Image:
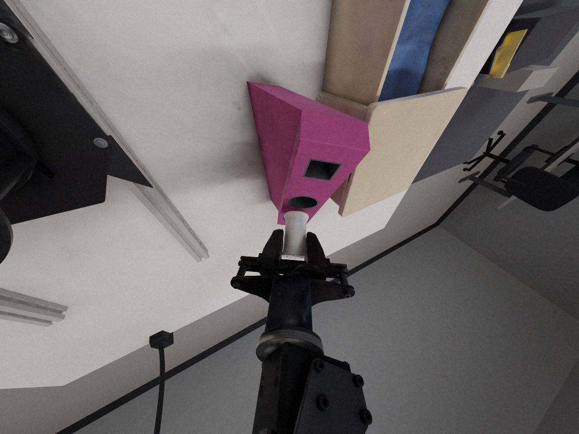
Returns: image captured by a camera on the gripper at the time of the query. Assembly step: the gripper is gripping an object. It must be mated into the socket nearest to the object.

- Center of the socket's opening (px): (303, 202)
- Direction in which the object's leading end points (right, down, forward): [0.07, -0.92, 0.38]
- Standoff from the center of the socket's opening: 9.3 mm
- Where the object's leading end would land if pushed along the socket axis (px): (296, 208)
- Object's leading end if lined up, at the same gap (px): (302, 210)
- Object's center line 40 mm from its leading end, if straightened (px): (294, 249)
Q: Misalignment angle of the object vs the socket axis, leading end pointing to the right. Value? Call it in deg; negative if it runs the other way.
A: -1
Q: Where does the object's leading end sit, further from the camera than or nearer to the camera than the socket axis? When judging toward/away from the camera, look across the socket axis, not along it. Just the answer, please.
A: Further
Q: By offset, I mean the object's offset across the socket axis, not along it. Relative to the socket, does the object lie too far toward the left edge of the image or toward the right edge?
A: It lies too far toward the left edge.
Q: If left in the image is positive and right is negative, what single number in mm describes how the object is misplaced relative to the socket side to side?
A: +7.1 mm
